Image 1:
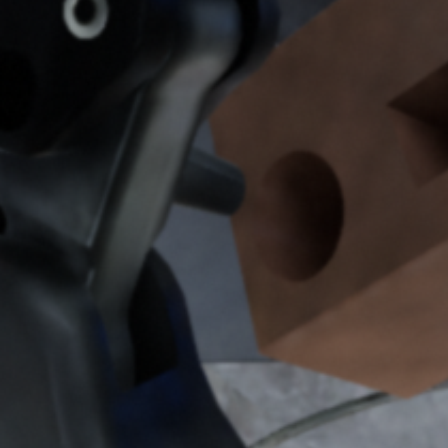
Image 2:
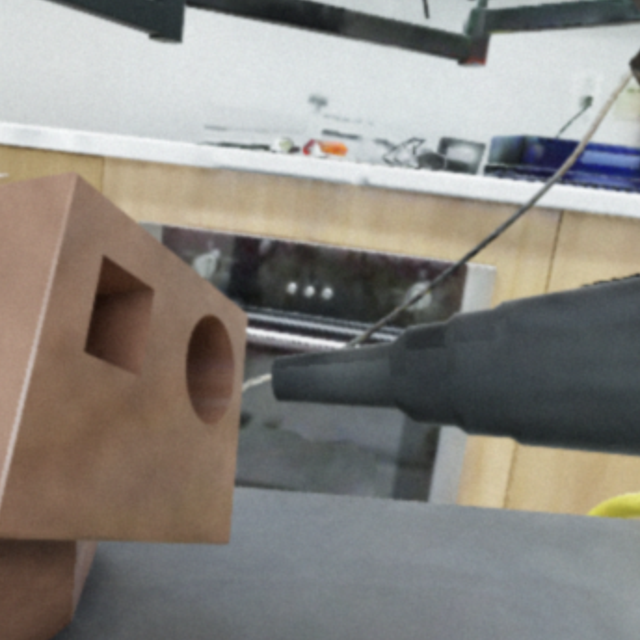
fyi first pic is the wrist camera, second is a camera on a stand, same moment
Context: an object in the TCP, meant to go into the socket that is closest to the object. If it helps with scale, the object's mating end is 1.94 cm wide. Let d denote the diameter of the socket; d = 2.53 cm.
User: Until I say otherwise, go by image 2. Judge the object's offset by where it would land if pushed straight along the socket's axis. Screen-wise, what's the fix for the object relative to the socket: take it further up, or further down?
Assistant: Take it further up on the screen.

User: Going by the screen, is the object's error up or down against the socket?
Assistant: The error is down on the screen.

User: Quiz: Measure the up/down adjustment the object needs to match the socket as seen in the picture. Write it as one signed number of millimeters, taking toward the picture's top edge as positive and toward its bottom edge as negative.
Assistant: +2.6 mm

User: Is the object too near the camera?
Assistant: No

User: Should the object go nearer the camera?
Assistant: Yes
